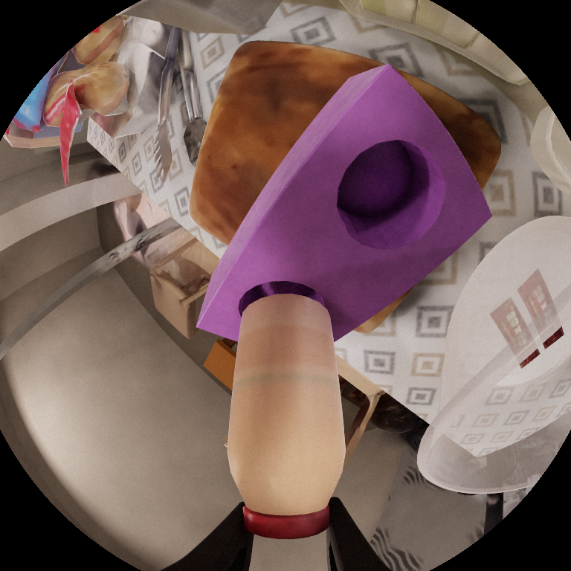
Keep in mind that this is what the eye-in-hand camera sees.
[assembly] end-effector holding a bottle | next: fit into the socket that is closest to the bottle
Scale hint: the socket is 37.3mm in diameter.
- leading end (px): (285, 318)
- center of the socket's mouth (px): (281, 312)
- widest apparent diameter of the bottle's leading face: 82 px
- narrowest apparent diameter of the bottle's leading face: 48 px
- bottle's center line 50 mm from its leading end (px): (286, 443)
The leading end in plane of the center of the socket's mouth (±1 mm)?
no
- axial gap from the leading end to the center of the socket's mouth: 3.7 mm
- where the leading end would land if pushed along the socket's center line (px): (285, 311)
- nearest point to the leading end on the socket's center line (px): (281, 318)
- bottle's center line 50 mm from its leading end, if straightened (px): (286, 443)
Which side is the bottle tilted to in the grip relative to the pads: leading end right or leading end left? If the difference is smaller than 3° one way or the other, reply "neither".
neither
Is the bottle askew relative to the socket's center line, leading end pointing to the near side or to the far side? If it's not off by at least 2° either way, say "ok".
ok
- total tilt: 1°
